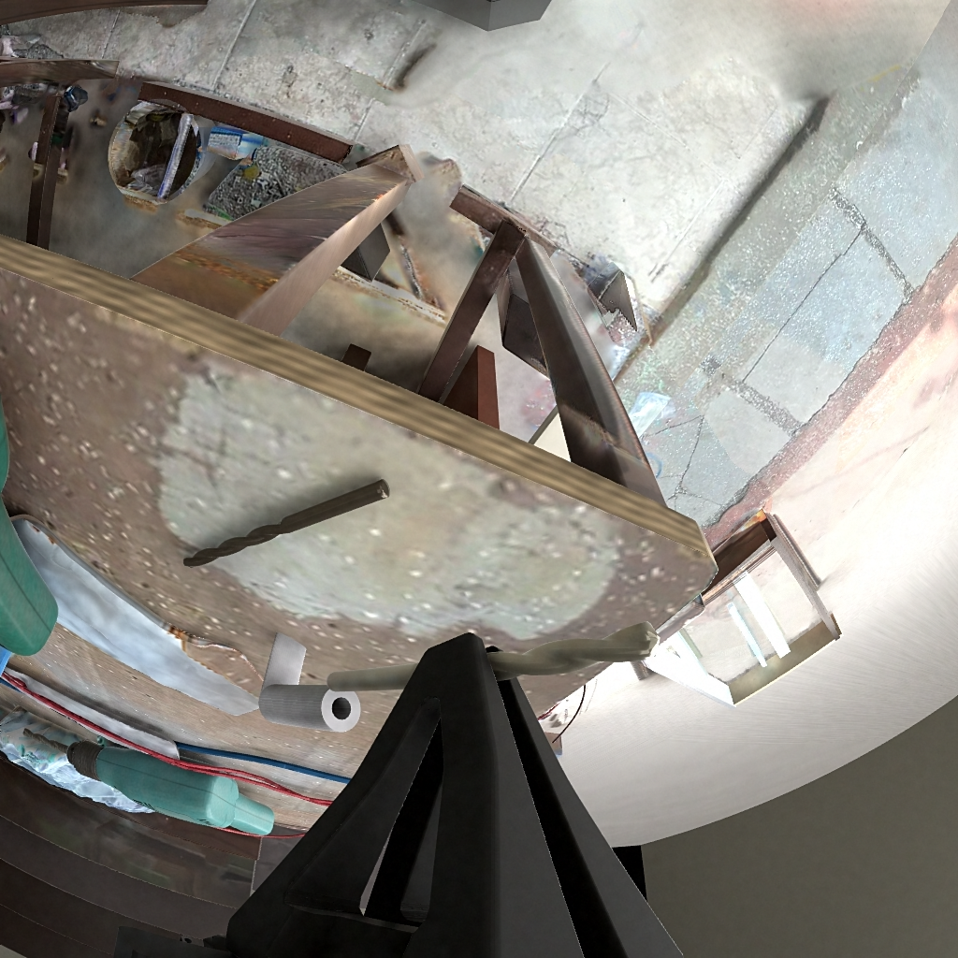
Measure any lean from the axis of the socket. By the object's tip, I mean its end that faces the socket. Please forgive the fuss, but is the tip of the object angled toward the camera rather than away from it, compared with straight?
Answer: No
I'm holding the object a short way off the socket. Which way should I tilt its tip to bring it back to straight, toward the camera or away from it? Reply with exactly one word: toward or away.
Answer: toward
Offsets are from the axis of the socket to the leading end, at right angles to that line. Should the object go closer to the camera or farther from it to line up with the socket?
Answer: Farther
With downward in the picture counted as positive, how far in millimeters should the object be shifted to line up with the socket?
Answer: +8.3 mm
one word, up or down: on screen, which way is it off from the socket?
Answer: up
